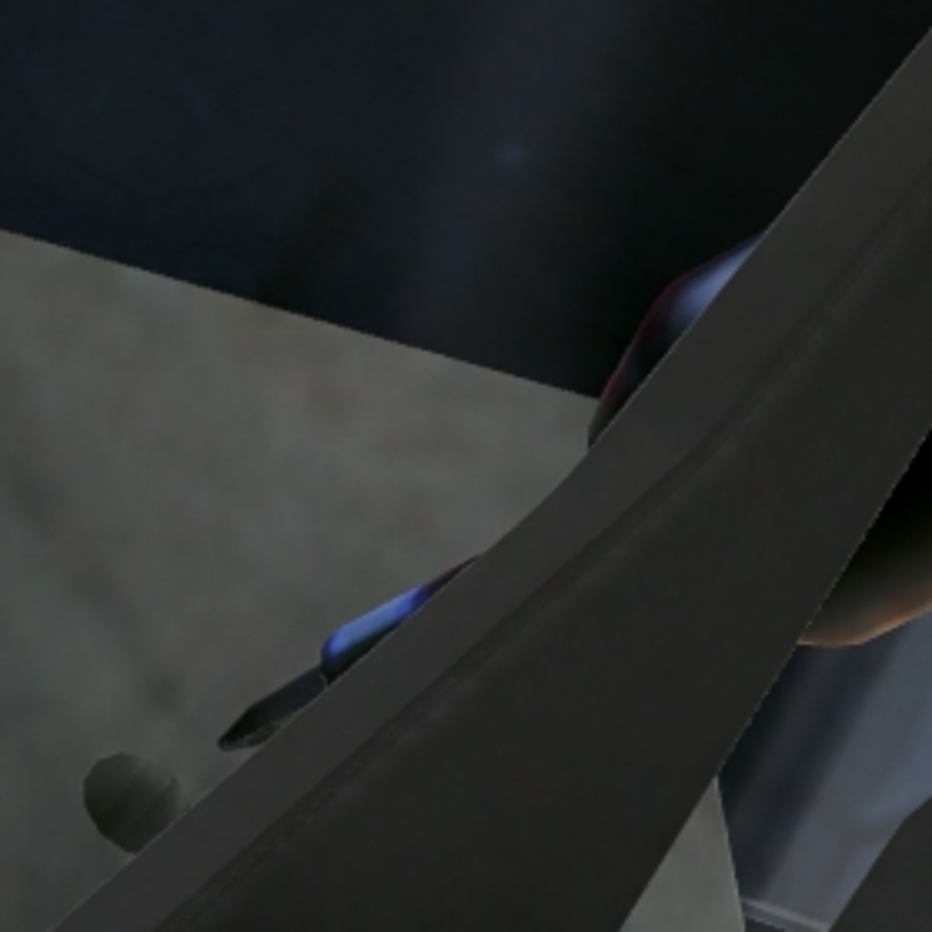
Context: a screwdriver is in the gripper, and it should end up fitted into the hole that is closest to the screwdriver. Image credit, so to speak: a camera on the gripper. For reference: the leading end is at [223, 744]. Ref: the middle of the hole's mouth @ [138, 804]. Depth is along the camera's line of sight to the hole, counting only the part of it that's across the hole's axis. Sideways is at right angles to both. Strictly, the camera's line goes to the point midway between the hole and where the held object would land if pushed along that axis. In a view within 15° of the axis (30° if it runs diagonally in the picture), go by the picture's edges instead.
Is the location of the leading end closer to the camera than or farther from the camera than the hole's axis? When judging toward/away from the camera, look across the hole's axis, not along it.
farther
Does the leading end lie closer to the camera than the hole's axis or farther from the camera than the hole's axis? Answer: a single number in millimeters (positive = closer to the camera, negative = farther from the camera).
-5
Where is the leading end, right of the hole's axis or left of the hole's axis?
right
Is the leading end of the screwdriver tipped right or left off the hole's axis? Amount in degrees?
left, 16 degrees
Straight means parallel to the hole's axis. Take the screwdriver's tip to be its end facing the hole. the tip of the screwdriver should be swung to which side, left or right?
right
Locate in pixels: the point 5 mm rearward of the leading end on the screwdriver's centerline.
[289, 710]
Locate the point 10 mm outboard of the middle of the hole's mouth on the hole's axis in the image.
[230, 696]
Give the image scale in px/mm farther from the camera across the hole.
15.2
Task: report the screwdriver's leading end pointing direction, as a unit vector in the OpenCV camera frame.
[-0.76, 0.42, 0.49]
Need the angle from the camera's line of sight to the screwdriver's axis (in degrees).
47 degrees
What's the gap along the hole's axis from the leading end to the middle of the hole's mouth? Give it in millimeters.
2 mm
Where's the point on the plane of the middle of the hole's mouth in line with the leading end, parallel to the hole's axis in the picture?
[210, 760]
